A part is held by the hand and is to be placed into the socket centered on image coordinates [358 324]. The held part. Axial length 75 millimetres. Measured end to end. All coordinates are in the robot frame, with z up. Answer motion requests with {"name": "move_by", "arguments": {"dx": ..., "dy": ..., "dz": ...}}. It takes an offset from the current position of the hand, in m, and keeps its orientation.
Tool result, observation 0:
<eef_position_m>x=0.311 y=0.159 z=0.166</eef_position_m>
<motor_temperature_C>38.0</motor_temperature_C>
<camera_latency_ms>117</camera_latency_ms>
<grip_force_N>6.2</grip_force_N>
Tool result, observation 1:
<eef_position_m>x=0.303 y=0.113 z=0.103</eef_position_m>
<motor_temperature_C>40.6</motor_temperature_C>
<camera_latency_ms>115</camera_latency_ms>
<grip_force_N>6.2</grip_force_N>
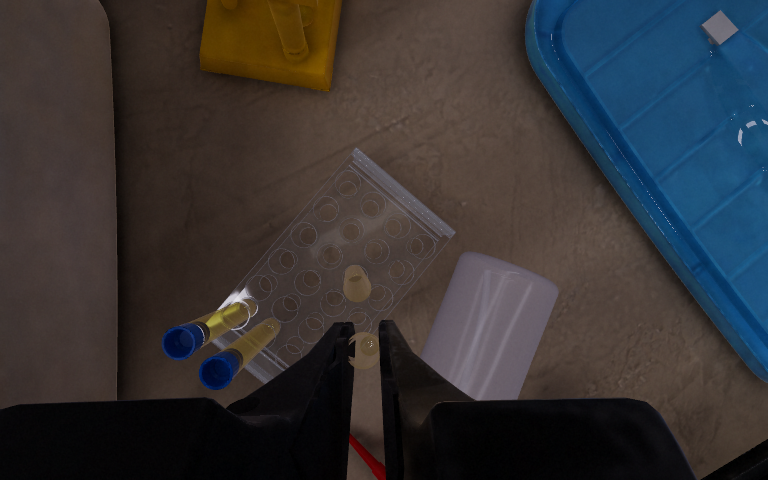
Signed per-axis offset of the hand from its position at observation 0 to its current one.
x=-0.008 y=-0.046 z=-0.063
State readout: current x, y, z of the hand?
x=0.303 y=0.113 z=0.103
